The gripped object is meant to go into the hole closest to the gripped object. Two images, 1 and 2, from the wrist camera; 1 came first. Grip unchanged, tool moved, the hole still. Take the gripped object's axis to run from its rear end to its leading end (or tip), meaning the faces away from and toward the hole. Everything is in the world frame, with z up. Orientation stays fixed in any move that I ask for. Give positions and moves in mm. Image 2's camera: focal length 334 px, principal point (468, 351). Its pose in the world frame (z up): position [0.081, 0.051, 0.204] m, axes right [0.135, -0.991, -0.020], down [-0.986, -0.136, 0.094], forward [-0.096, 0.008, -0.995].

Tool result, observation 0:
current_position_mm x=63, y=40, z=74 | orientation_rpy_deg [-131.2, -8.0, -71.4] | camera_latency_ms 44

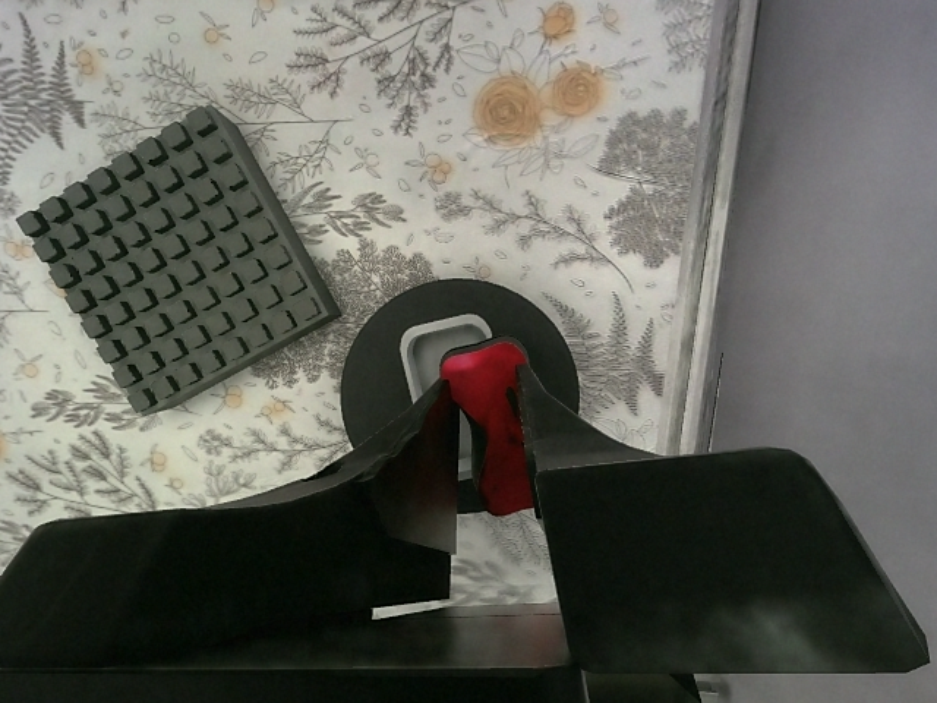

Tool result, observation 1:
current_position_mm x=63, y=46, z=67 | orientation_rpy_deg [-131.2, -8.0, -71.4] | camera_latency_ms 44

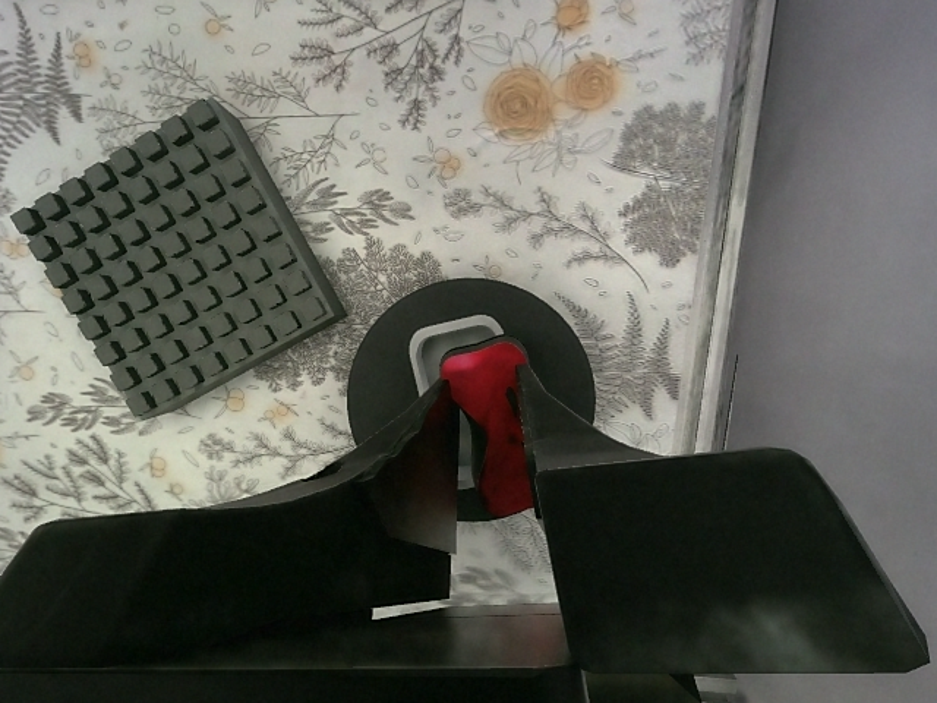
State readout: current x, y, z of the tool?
x=63, y=46, z=67
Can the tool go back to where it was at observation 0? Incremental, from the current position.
x=0, y=-6, z=7
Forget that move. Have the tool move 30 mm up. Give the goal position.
x=63, y=46, z=97
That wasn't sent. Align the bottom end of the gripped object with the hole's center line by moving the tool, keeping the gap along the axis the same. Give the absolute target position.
x=64, y=60, z=67
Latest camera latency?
44 ms
